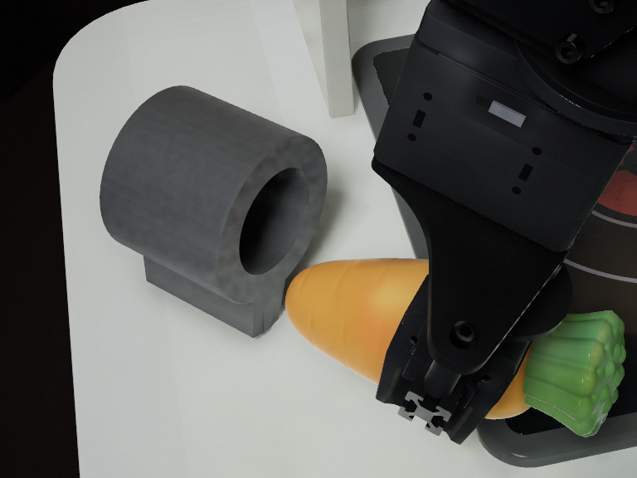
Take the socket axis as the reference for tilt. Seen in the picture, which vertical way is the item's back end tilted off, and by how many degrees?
Up, 10.8°

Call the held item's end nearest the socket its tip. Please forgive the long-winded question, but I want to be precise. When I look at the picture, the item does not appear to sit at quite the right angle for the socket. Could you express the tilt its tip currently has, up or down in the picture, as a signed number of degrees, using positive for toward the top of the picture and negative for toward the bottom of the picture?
-10.8°

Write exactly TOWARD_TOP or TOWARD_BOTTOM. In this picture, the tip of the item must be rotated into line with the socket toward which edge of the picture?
TOWARD_TOP

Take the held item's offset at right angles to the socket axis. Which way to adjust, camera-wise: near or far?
Far.

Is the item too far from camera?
No

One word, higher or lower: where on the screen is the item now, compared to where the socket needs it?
lower
